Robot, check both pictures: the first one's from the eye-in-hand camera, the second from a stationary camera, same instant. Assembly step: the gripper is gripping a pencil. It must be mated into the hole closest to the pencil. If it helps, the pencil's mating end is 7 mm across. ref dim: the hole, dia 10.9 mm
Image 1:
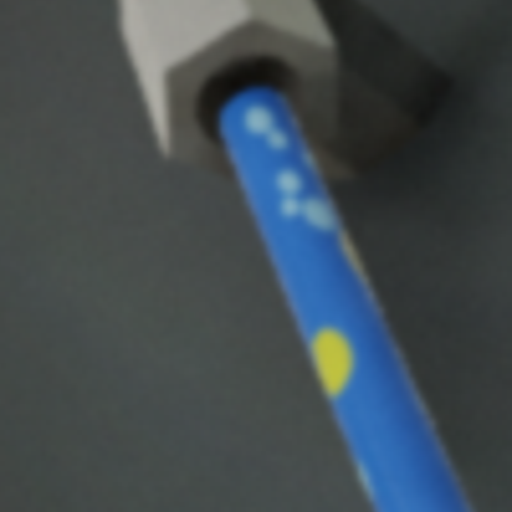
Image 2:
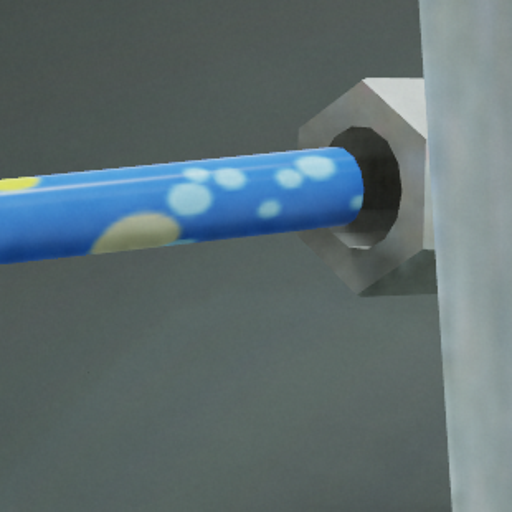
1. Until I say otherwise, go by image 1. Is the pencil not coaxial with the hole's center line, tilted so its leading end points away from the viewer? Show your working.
If it were straight, the pencil would be seen about 34° from end-on
It's seen about 40° from end-on
Its tail end leans 40 - 34 = 6° away from the viewer, so its leading end points toward the viewer
Answer: No
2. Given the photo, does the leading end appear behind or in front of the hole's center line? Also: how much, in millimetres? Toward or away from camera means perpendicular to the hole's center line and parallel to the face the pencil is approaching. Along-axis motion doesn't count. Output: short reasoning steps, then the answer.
Image 1: leading end at (254, 116), hole at (252, 104)
Image 2: leading end at (340, 186), hole at (359, 187)
Let g be the gap along the axis, d the offset away from image 1's camera, and s the offset to the right in image 1
s ≈ -0.2 mm
In image 1 it looks 1.2 mm out along the axis: 0.56 g + 0.83 d = 1.2
In image 2 it looks -0.1 mm across the axis (down is positive): 0.69 d + 0.72 s = -0.1
Solving: g = 2.0 mm, d = 0.1 mm
Answer: 0.1 mm behind
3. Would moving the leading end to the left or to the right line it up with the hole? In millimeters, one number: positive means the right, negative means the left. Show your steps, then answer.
Leading end at (254, 116), hole at (252, 104)
Gap along the axis ≈ 2.1 mm
Pushed straight in, it lands at (249, 105)
Its miss has a component of 2.4 px to the left
Scale that way ≈ 10.52 px/mm
Offset = 2.4 / 10.52 = 0.2 mm
Answer: 0.2
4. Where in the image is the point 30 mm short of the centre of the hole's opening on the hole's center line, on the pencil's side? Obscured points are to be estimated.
(329, 285)
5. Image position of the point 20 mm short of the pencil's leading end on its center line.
(311, 252)
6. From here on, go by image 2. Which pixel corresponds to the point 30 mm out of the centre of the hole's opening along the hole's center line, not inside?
(94, 191)
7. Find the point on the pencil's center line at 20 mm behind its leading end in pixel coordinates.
(155, 205)
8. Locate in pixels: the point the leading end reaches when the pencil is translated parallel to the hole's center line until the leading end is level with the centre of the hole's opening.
(358, 185)
